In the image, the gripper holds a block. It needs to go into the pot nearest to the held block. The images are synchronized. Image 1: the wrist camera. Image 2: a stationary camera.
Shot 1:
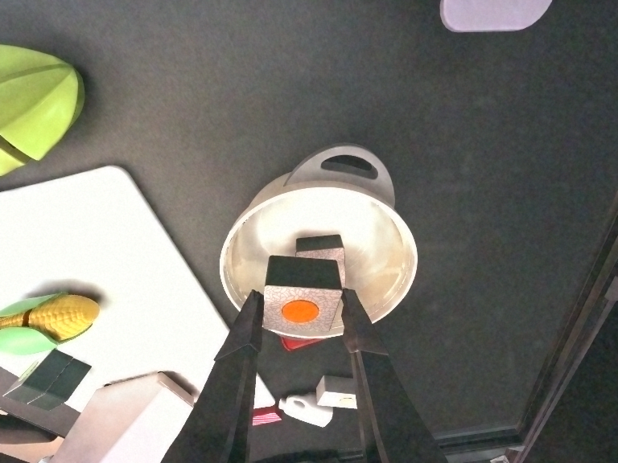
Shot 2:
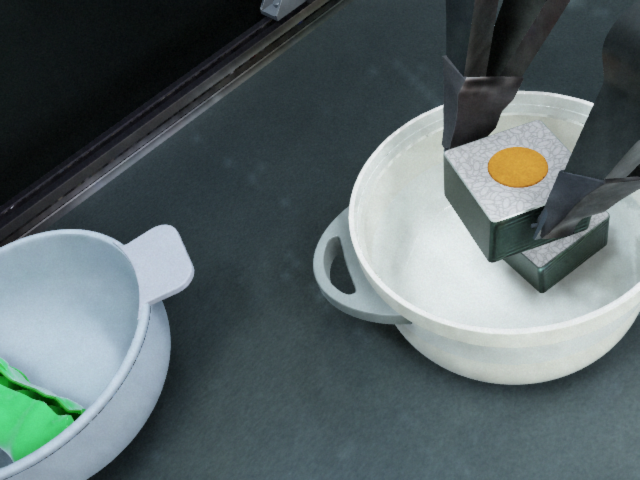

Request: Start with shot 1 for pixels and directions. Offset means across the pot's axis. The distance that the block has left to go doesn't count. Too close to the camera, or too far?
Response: Too close.

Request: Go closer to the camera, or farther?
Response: Farther.

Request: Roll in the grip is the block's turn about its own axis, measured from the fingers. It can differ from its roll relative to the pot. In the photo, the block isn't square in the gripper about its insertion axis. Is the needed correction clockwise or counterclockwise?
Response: Counterclockwise

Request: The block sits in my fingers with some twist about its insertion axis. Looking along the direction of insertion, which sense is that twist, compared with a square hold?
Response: Clockwise

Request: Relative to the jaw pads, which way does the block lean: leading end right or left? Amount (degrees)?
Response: 0°

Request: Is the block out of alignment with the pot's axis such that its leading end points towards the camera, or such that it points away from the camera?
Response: Towards

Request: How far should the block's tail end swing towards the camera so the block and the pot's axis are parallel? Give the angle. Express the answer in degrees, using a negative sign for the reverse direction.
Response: 6

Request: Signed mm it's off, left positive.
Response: 11.1 mm

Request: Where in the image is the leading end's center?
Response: [300, 279]

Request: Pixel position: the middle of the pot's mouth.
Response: [319, 279]

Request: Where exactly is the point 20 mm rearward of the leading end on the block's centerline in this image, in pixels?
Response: [300, 309]

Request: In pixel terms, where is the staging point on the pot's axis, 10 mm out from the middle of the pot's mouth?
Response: [320, 291]

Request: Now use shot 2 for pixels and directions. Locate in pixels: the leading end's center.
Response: [513, 211]

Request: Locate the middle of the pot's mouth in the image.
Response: [502, 194]

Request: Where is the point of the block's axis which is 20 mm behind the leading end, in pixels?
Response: [517, 170]

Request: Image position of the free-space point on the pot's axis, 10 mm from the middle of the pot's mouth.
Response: [501, 175]

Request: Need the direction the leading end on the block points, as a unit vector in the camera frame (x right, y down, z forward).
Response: [0.16, 0.65, 0.75]

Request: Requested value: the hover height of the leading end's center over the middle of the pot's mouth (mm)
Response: 3.3 mm

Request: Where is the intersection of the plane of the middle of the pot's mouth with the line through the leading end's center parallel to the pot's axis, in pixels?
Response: [513, 217]

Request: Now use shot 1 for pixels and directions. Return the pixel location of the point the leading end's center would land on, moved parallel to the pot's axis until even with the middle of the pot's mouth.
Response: [300, 275]
